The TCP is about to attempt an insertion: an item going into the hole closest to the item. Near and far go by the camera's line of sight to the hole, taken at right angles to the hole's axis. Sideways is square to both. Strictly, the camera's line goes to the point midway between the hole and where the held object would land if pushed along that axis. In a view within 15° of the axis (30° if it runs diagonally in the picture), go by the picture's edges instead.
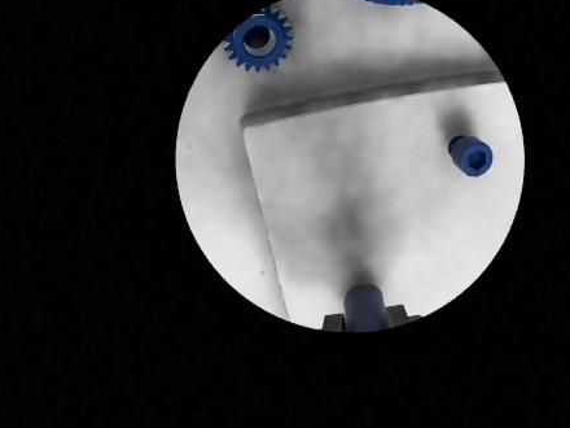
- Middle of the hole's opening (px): [363, 301]
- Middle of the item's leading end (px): [363, 301]
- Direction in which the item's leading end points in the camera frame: [0.01, -0.45, 0.89]
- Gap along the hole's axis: 3 mm
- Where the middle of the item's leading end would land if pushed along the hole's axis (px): [362, 297]

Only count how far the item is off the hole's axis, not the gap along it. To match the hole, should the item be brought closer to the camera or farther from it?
Farther

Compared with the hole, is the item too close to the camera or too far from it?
Too close

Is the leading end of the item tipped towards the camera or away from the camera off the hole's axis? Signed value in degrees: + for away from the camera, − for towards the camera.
10

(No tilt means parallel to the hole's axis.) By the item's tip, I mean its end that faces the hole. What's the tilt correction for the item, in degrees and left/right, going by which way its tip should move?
8° left

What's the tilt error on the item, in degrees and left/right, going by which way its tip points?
8° right
